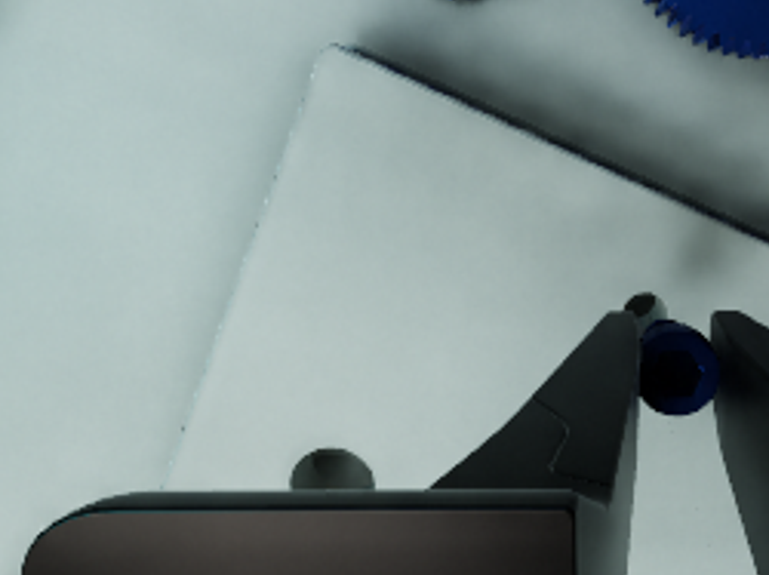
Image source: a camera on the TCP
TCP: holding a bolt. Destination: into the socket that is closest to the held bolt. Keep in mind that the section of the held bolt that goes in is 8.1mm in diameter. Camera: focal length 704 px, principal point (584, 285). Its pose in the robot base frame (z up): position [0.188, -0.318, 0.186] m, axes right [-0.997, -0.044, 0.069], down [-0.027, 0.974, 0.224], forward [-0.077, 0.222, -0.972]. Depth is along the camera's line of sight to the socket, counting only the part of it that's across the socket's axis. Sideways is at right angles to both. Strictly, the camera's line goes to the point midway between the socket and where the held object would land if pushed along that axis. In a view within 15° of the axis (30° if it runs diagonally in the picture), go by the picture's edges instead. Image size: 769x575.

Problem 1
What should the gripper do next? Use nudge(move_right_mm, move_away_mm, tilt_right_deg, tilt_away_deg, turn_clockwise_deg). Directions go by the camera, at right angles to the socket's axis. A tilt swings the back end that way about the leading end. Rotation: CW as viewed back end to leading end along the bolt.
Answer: nudge(-0.8, -2.0, 2, 10, 0)
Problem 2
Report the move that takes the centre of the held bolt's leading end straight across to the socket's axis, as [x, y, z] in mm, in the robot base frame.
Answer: [1.8, -1.2, 0.0]
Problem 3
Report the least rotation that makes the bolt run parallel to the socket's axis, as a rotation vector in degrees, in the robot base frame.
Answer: [-7, -7, 0]
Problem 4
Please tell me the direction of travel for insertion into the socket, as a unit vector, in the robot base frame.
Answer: [0.00, 0.00, -1.00]
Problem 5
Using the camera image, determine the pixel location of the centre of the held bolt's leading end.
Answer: (664, 340)
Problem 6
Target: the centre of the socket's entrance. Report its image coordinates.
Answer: (645, 315)
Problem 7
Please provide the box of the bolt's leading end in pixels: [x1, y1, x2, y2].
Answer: [642, 318, 687, 361]
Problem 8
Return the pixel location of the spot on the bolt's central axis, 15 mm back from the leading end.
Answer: (670, 356)
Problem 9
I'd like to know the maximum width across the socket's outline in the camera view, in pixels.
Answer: 45
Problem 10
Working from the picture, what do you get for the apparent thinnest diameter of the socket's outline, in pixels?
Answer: 42
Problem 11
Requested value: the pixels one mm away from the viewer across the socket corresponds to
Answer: 4.8
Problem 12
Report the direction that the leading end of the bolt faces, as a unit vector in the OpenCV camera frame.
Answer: [0.05, -0.10, 0.99]
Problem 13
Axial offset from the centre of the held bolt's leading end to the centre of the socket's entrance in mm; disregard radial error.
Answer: 12.7 mm
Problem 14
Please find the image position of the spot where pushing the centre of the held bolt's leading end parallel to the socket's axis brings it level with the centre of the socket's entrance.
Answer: (653, 321)
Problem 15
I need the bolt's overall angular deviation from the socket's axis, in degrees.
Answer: 10
